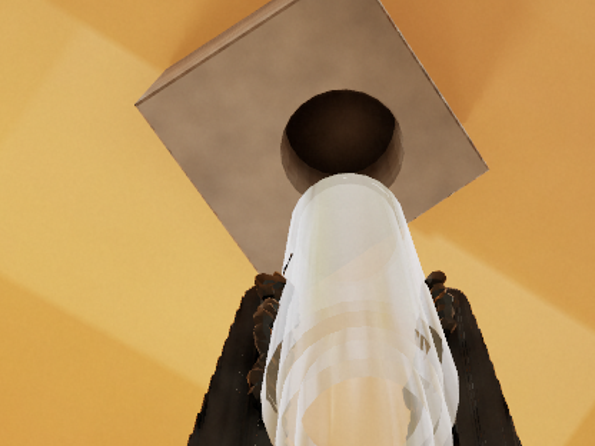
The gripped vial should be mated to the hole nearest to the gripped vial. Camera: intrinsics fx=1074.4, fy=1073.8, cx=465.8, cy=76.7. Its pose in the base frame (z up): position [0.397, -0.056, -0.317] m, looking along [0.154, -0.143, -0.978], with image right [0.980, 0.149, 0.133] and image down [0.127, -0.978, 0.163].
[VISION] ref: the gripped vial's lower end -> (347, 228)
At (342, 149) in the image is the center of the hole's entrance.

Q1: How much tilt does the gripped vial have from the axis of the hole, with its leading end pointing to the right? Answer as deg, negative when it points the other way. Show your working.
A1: Leading end at (347, 228)
50 mm back along its center line: (356, 332)
If it were straight, that would be at (360, 374)
The difference has a component of 3.3 px to the left
At about 9.75 px/mm, that's 3.3 / 9.75 = 0.3 mm
Its tail end leans asin(0.3 / 50) = 0° that way
Answer: 0
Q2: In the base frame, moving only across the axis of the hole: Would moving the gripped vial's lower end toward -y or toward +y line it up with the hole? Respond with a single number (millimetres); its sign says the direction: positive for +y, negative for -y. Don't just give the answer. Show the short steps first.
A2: Move to the right ≈ -0.1 mm, along [0.99, 0.15, 0.00]
Move toward the bottom of the picture ≈ -6.3 mm, along [0.15, -0.99, 0.00]
y: -0.1 × 0.15 + -6.3 × -0.99 = 6.2 mm
Answer: 6.2
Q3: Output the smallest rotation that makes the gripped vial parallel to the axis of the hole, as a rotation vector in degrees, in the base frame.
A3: [5, 1, 0]
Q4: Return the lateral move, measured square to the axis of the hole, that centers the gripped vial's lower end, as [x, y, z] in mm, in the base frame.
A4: [-1.1, 6.2, 0.0]
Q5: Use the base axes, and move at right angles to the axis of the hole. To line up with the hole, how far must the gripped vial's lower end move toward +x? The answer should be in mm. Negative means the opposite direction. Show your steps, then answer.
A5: Move to the right ≈ -0.1 mm, along [0.99, 0.15, 0.00]
Move toward the bottom of the picture ≈ -6.3 mm, along [0.15, -0.99, 0.00]
x: -0.1 × 0.99 + -6.3 × 0.15 = -1.0 mm
Answer: -1.0
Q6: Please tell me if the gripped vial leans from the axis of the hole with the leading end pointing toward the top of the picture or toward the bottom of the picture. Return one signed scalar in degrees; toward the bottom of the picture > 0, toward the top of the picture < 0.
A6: 5
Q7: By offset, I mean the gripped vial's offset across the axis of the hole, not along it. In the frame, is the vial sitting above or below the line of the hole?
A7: Below
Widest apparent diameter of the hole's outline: 125 px
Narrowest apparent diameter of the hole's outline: 120 px
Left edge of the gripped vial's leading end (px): (289, 231)
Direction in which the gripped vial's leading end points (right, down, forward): [-0.13, -0.07, 0.99]
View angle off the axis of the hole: 13°
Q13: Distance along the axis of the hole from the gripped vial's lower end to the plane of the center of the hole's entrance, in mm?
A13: Can't tell exactly when looking along the axis: about 9 to 28 mm. A look from the side would help.
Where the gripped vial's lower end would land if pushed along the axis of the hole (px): (344, 185)
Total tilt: 5°
